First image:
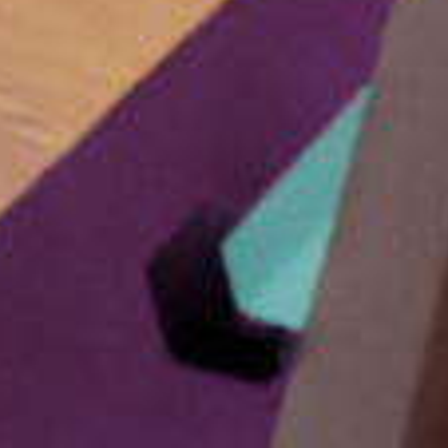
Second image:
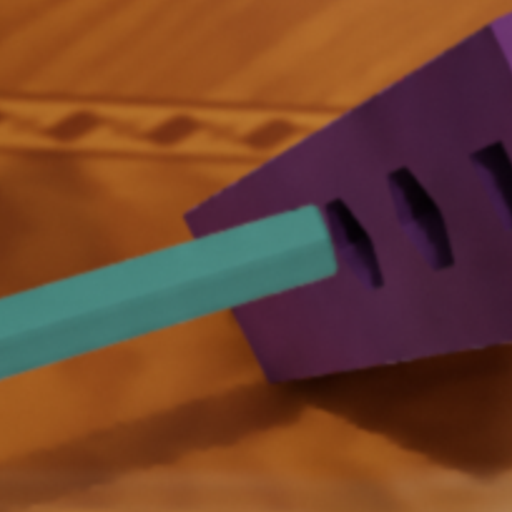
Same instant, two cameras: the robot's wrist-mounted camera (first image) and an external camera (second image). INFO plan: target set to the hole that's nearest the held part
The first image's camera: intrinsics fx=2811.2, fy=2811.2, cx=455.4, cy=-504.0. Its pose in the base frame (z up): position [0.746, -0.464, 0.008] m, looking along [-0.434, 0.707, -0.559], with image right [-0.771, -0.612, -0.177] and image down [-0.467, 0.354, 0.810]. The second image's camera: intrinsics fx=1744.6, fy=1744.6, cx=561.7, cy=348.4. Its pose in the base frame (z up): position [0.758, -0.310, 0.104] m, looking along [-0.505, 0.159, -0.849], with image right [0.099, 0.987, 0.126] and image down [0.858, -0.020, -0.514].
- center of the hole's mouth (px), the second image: [420, 219]
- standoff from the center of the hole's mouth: 10.8 mm
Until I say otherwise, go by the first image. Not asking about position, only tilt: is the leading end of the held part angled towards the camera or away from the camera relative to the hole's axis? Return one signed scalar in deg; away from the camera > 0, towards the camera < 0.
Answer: -3.8
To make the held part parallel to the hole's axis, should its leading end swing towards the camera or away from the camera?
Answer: away
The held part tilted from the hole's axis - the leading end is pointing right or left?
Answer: left
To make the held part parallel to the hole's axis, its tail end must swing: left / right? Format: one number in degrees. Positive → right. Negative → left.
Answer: -12.8
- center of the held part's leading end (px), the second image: [325, 239]
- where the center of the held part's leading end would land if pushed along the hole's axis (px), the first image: [268, 316]
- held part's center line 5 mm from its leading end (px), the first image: [304, 243]
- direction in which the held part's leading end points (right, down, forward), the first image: [-0.36, 0.53, 0.77]
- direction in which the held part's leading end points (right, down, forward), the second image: [0.92, -0.31, 0.25]
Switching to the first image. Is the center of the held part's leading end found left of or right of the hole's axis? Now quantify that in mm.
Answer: right, 2.5 mm
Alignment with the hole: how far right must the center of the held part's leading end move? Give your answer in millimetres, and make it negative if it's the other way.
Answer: -2.5
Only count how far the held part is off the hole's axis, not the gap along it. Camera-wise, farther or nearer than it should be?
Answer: Nearer
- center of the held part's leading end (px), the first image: [281, 267]
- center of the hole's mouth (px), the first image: [237, 291]
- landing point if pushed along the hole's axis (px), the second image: [408, 197]
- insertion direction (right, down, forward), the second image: [0.80, -0.45, 0.39]
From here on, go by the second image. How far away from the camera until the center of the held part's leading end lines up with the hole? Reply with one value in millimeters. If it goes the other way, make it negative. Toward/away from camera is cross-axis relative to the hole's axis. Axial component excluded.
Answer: -0.1
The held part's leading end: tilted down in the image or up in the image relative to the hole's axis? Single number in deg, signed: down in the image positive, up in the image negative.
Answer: 9.5
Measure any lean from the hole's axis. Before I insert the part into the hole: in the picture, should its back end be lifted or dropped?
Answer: Dropped
